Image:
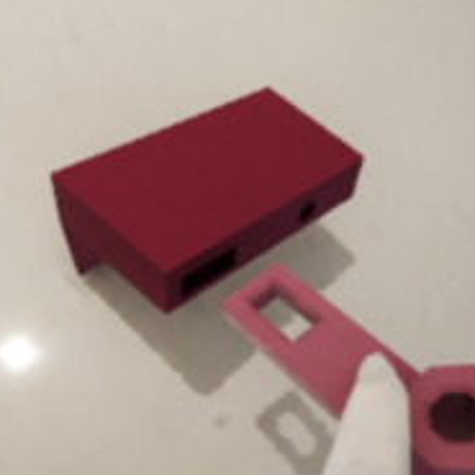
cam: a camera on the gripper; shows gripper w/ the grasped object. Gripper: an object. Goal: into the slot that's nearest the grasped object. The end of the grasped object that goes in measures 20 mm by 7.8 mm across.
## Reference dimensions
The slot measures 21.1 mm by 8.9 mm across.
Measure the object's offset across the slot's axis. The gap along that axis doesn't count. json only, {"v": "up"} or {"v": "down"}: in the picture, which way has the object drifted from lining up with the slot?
{"v": "up"}
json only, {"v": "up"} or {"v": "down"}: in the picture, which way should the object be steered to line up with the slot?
{"v": "down"}
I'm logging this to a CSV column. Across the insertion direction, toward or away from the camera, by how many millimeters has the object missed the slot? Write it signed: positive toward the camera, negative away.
9.8
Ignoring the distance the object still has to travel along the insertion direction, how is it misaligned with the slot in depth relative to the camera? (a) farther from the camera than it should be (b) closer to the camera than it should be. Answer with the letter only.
b
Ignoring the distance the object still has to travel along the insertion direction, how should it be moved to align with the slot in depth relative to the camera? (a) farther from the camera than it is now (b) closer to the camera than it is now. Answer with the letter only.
a
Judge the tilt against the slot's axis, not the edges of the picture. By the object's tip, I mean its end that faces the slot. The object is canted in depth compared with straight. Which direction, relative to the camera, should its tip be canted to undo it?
Toward the camera
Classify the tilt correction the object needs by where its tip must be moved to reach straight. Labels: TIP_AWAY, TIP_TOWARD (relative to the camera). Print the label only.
TIP_TOWARD
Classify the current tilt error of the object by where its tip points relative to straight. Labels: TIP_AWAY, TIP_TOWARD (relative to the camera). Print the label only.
TIP_AWAY
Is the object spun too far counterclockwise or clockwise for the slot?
Counterclockwise
